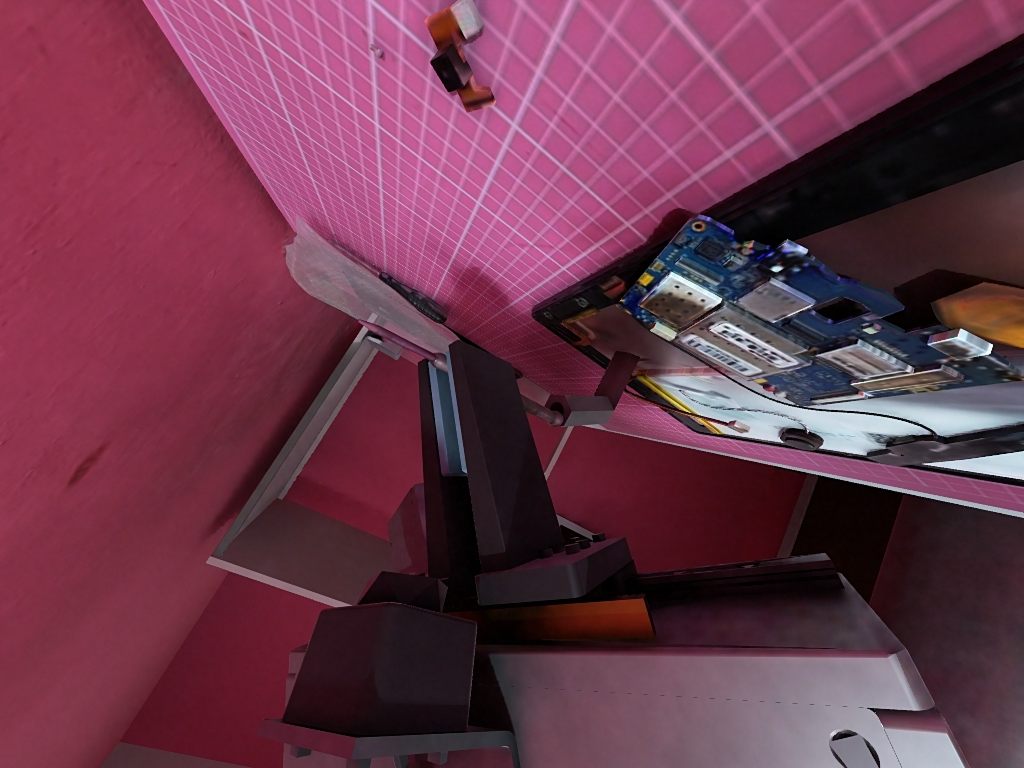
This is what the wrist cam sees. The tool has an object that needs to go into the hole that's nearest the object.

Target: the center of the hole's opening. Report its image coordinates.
(556, 410)
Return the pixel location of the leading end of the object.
(557, 419)
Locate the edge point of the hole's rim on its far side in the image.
(550, 410)
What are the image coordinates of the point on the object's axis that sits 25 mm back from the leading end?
(530, 406)
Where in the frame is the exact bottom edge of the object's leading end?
(556, 427)
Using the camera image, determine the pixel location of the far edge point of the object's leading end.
(550, 419)
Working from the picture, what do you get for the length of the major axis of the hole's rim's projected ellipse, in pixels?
17
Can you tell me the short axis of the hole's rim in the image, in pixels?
14
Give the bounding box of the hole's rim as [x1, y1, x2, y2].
[550, 401, 563, 418]
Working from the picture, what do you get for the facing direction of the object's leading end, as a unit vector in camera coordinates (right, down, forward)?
[0.57, 0.31, 0.76]
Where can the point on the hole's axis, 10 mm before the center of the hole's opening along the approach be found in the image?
(544, 410)
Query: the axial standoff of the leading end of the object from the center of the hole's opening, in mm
2.8
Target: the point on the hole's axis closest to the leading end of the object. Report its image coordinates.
(553, 410)
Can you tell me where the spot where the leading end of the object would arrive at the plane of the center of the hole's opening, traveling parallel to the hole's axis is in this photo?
(560, 419)
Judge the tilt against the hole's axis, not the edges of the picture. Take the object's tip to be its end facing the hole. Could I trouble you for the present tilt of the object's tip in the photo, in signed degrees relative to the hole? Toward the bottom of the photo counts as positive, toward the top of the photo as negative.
+15.2°
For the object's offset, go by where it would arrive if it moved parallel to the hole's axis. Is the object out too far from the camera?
No
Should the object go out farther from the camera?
Yes
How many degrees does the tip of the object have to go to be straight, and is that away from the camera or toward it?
7.5°, toward the camera
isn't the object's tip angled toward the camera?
no
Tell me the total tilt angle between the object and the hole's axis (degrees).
16.9
